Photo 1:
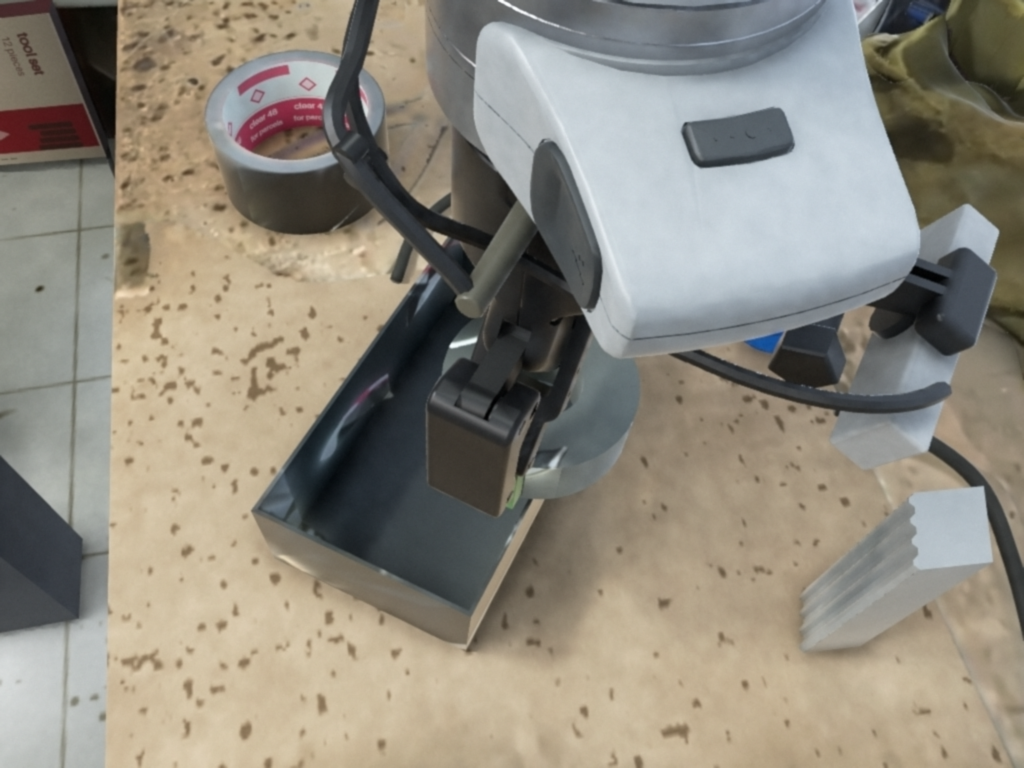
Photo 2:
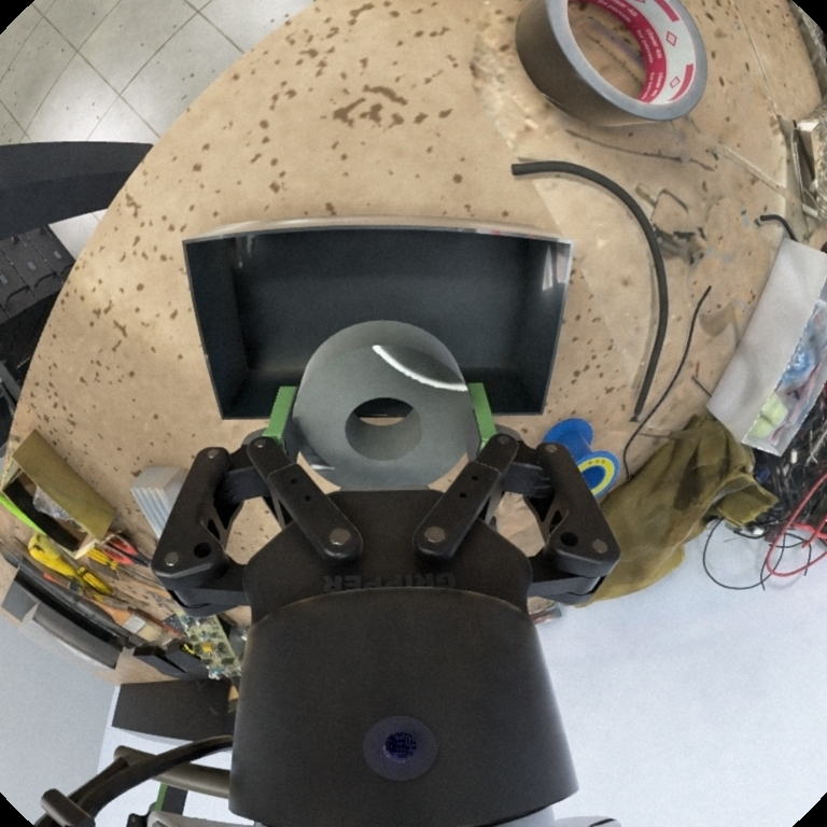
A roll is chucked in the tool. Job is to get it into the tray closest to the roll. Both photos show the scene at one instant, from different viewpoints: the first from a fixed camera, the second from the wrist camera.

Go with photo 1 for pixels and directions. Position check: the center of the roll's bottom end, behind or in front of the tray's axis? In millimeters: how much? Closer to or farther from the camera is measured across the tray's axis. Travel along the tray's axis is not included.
in front, 11.6 mm
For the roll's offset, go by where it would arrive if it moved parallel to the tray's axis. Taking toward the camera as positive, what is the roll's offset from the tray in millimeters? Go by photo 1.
11.6 mm
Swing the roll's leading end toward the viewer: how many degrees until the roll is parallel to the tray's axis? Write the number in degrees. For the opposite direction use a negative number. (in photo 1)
0
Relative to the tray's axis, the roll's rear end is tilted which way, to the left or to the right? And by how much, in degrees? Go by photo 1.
0°
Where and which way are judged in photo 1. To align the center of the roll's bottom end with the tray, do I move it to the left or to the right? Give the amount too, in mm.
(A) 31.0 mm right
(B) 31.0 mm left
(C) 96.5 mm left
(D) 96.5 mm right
B
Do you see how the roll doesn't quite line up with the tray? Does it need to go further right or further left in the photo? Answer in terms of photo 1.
It needs to go further left.
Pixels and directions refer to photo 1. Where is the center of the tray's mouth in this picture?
(466, 389)
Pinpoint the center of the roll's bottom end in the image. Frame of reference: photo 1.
(535, 413)
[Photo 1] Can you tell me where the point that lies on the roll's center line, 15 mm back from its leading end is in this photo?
(538, 395)
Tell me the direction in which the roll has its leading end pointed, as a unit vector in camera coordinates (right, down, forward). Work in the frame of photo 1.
[-0.06, 0.53, 0.85]
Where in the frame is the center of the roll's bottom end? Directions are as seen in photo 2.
(382, 397)
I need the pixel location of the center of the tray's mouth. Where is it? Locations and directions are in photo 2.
(380, 330)
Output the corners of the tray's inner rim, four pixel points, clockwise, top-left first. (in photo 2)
(186, 242), (574, 243), (540, 412), (220, 418)
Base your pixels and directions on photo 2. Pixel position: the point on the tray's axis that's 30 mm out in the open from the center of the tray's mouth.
(381, 358)
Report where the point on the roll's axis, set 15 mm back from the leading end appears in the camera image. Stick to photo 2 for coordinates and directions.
(383, 414)
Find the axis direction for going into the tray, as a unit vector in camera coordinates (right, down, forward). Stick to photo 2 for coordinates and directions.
[-0.09, -0.55, 0.83]
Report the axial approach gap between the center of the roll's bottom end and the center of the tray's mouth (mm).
5.2 mm
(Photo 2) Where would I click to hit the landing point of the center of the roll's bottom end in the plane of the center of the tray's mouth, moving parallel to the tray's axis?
(382, 391)
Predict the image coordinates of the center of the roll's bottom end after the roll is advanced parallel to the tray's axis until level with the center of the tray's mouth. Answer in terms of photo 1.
(534, 419)
